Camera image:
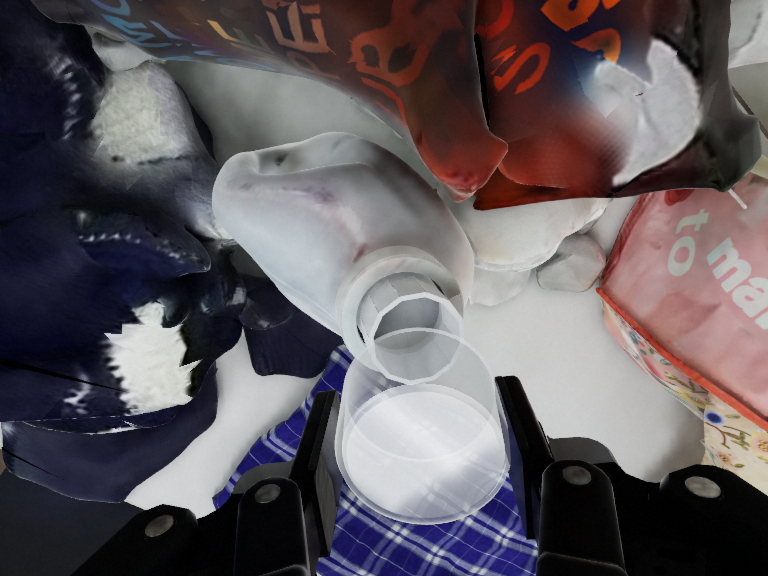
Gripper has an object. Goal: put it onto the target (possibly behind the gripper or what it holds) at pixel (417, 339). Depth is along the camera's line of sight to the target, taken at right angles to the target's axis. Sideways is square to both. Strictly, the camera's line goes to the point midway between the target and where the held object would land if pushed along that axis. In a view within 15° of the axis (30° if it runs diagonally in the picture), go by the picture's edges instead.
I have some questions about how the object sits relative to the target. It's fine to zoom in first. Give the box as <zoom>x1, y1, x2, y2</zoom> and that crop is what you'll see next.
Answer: <zoom>260, 180, 610, 530</zoom>
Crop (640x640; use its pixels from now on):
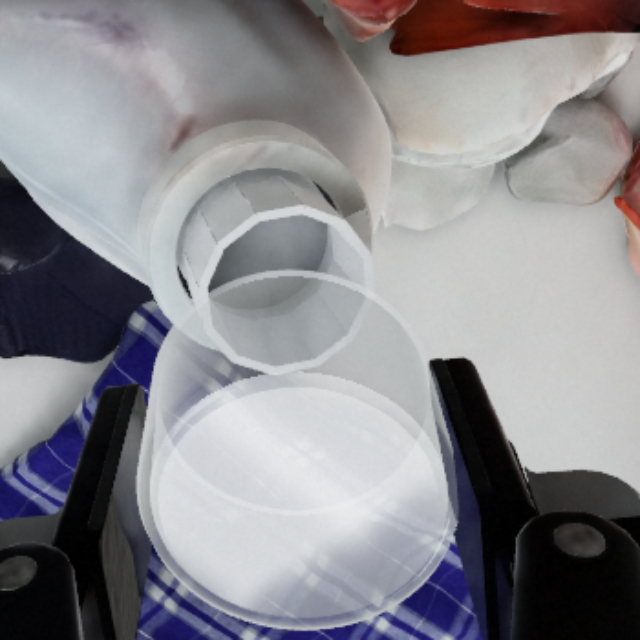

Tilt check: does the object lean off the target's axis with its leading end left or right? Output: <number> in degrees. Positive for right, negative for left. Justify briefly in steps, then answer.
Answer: Leading end at [291, 398]
20 mm back along its center line: [294, 478]
If it were straight, that would be at [328, 472]
The difference has a component of 32.1 px left
At about 7.14 px/mm, that's 32.1 / 7.14 = 4.5 mm
Its tail end leans asin(4.5 / 20) = 13° that way, so its leading end points right
Final answer: 13

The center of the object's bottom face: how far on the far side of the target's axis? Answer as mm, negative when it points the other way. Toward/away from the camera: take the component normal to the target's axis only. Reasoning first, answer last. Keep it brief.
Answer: Leading end at [291, 398], target at [287, 292]
Gap along the axis ≈ 46.9 mm
Pushed straight on, it lands at [235, 286]
Its miss has a component of 31.4 px towards the camera
Scale that way ≈ 4.15 px/mm
Offset = 31.4 / 4.15 = 7.6 mm
Final answer: -7.6
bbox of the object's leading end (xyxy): [151, 269, 433, 514]
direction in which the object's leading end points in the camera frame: [0.05, -0.33, 0.94]
